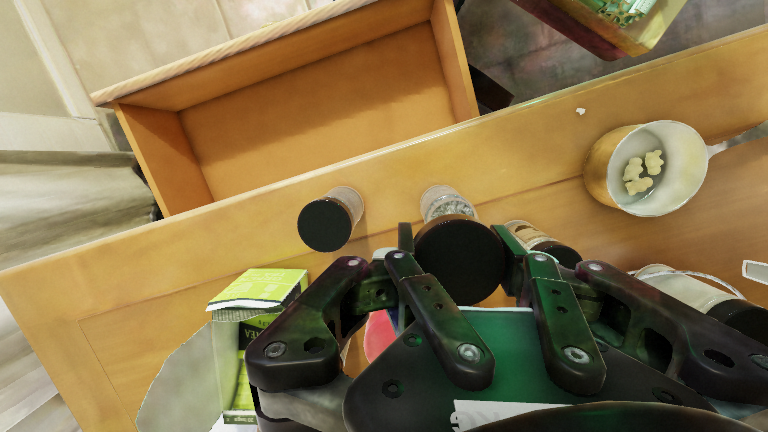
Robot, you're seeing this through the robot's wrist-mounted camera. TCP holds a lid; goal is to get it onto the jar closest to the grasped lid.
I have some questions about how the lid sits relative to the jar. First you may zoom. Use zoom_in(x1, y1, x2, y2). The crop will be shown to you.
zoom_in(330, 120, 500, 290)
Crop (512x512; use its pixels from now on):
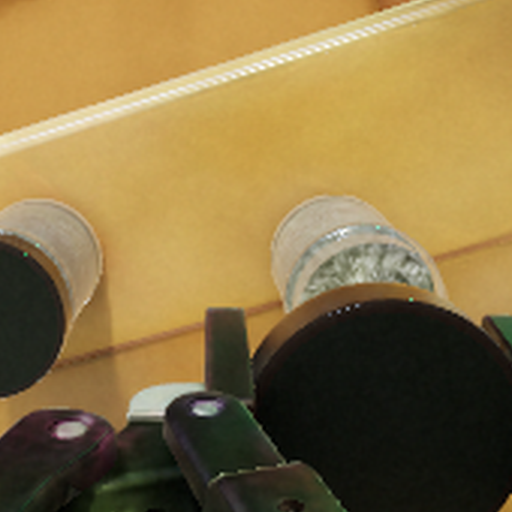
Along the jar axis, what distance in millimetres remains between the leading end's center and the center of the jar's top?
Unclear at this size: roughly 86 to 114 mm. A closer look would help.
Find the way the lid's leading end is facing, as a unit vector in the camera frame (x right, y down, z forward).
[0.04, -0.23, 0.97]
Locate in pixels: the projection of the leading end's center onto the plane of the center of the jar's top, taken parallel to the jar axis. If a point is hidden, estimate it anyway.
[309, 282]
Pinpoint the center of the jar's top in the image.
[364, 304]
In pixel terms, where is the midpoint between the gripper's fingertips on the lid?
[355, 357]
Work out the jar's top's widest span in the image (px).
161
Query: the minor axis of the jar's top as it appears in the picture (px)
151
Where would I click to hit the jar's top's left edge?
[285, 303]
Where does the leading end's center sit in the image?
[371, 409]
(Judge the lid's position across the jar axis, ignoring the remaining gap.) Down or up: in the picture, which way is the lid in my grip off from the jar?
up
